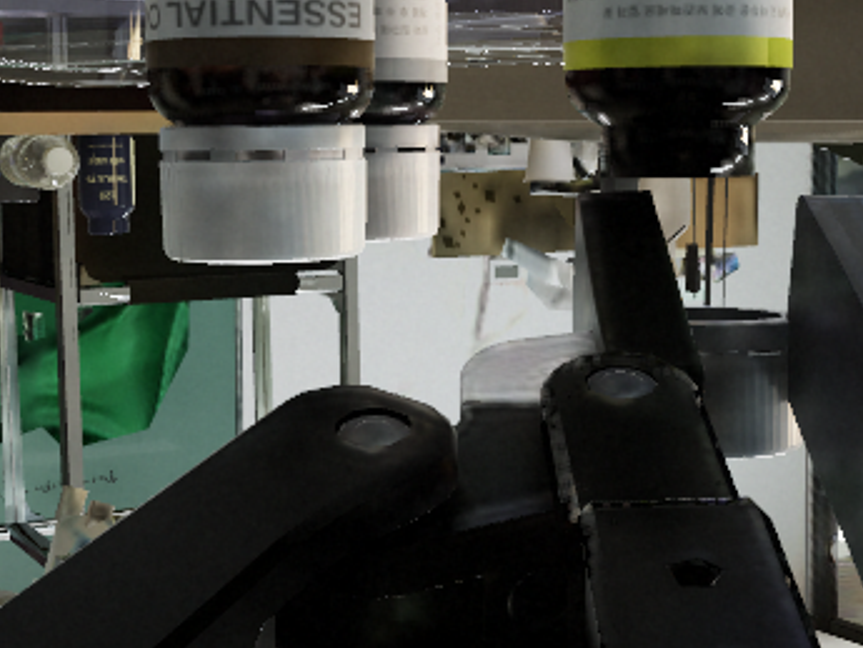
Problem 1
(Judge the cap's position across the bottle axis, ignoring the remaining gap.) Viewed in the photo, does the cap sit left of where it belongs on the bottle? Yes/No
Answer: No

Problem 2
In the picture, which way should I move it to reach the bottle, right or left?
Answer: left

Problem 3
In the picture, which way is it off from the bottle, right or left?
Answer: right
